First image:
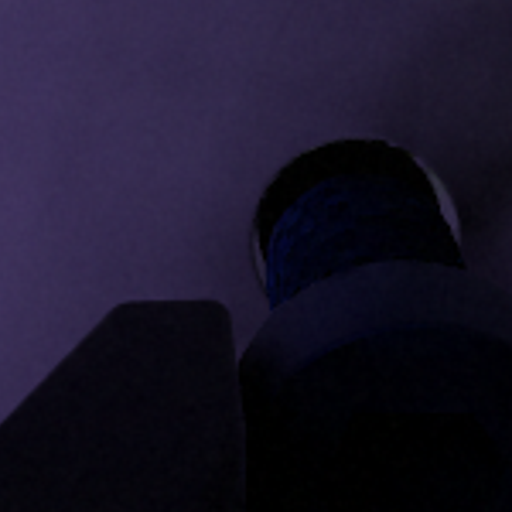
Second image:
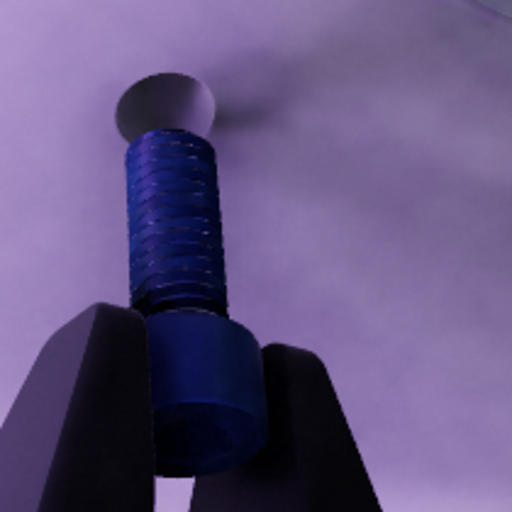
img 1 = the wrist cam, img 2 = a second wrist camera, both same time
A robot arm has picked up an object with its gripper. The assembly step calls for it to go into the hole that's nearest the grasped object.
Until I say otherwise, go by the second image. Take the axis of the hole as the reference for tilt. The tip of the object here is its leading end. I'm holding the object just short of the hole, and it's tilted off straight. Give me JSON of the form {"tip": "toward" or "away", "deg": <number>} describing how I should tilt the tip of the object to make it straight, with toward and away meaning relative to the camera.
{"tip": "away", "deg": 11}
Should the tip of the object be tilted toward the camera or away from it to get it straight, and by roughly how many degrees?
Away from the camera, 11°
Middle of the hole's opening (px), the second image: (165, 114)
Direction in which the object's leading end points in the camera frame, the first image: [-0.01, -0.19, 0.98]
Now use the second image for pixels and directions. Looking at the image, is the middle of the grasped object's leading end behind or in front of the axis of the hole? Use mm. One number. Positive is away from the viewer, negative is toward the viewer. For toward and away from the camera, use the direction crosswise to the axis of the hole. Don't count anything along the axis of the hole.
0.5
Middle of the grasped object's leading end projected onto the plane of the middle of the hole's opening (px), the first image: (357, 254)
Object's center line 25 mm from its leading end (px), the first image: (409, 462)
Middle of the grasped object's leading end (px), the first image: (360, 261)
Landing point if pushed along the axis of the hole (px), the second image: (163, 118)
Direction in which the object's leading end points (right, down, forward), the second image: [-0.06, -0.77, 0.63]
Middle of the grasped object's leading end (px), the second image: (170, 154)
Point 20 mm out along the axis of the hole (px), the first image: (368, 271)
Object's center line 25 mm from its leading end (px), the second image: (186, 403)
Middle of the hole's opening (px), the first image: (356, 241)
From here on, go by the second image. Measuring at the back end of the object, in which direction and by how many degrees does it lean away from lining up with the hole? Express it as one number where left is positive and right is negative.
+6°
